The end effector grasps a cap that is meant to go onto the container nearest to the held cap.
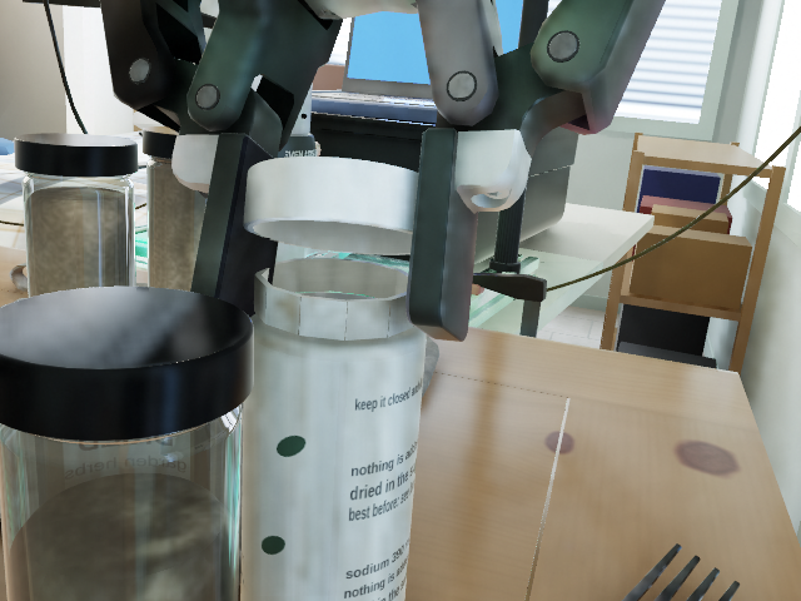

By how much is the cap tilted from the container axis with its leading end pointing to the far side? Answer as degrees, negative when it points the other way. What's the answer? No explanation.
-21
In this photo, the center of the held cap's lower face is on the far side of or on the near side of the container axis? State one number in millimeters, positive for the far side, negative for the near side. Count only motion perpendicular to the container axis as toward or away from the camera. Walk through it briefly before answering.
Leading end at (343, 238), container at (339, 277)
Gap along the axis ≈ 9.7 mm
Pushed straight on, it lands at (340, 283)
Its miss has a component of 5.4 px to the near side
Scale that way ≈ 1.22 px/mm
Offset = 5.4 / 1.22 = 4.4 mm
=> -4.4
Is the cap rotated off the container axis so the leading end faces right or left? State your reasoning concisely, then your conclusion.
Leading end at (343, 238)
10 mm back along its center line: (347, 192)
If it were straight, that would be at (346, 191)
The difference has a component of 1.4 px right
At about 4.81 px/mm, that's 1.4 / 4.81 = 0.3 mm
Its rear end leans asin(0.3 / 10) = 2° that way, so its leading end points left
=> Left
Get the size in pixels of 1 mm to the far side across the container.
1.2
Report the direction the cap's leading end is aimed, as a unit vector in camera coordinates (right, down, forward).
[-0.08, 0.99, -0.09]
